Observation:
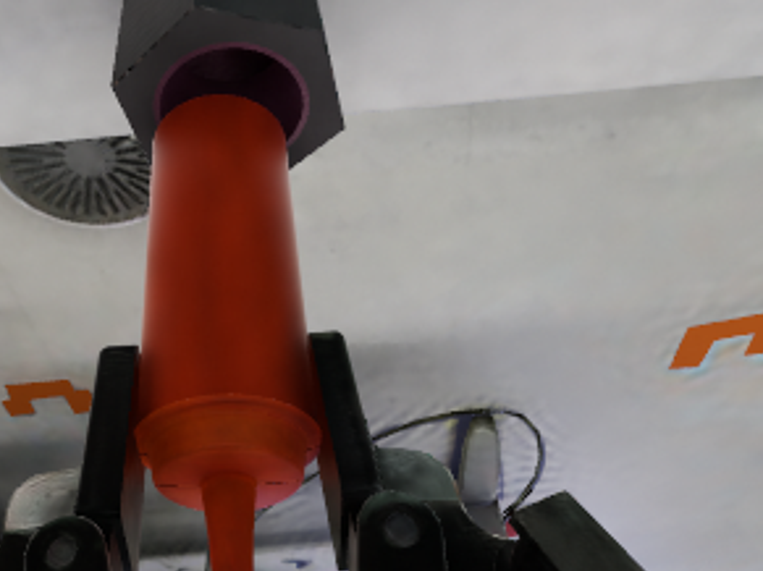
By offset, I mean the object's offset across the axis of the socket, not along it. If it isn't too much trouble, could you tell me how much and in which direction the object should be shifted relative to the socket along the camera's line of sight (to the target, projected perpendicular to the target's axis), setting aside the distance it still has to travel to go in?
10 mm toward the camera

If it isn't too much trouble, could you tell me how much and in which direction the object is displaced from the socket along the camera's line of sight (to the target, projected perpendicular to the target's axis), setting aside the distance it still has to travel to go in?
10 mm away from the camera

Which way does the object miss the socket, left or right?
left

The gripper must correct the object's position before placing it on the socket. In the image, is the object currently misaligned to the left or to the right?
To the left
